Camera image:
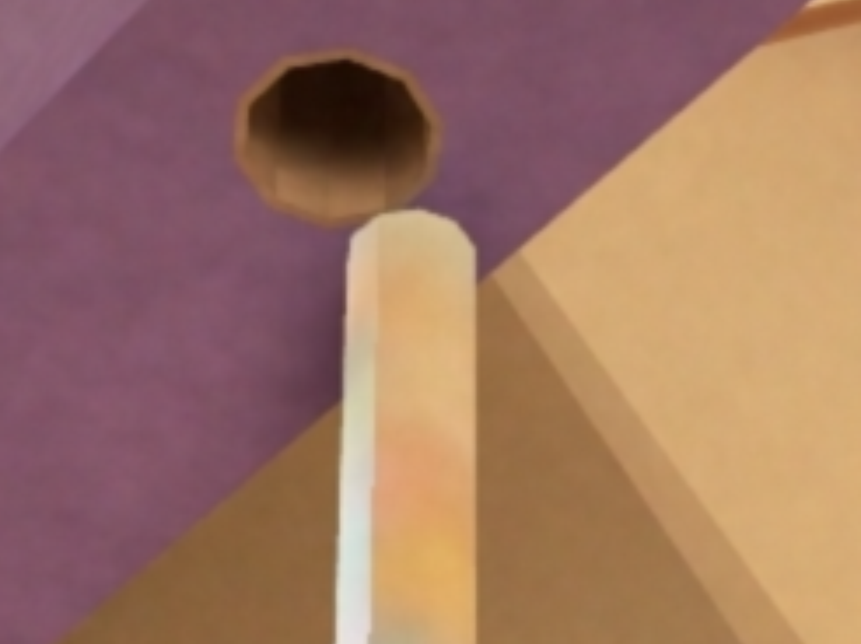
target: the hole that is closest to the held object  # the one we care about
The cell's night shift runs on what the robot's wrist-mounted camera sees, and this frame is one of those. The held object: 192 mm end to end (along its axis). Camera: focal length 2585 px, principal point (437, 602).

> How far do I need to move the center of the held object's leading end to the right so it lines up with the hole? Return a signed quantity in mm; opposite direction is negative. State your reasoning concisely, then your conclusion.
Leading end at (411, 233), hole at (337, 140)
Gap along the axis ≈ 1.9 mm
Pushed straight in, it lands at (411, 212)
Its miss has a component of 73.4 px to the right
Scale that way ≈ 19.56 px/mm
Offset = 73.4 / 19.56 = 3.8 mm
Answer: -3.8
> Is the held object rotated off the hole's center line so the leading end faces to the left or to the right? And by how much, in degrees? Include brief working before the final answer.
Leading end at (411, 233)
20 mm back along its center line: (406, 534)
If it were straight, that would be at (415, 491)
The difference has a component of 7.9 px to the left
At about 21.73 px/mm, that's 7.9 / 21.73 = 0.4 mm
Its rear end leans asin(0.4 / 20) = 1° that way, so its leading end points to the right
Answer: Right, 1°
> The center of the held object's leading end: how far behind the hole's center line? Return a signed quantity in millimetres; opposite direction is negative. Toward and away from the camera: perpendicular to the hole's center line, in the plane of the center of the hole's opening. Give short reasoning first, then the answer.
Leading end at (411, 233), hole at (337, 140)
Gap along the axis ≈ 1.9 mm
Pushed straight in, it lands at (411, 212)
Its miss has a component of 71.7 px away from the viewer
Scale that way ≈ 16.36 px/mm
Offset = 71.7 / 16.36 = 4.4 mm
Answer: 4.4
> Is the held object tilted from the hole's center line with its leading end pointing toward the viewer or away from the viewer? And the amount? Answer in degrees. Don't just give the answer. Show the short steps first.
If it were straight, the held object would be seen about 36° from end-on
It's seen about 44° from end-on
Its rear end leans 44 - 36 = 8° away from the viewer, so its leading end points toward the viewer
Answer: Toward, 8°
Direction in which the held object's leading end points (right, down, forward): [0.00, -0.79, 0.62]
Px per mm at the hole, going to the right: 19.8
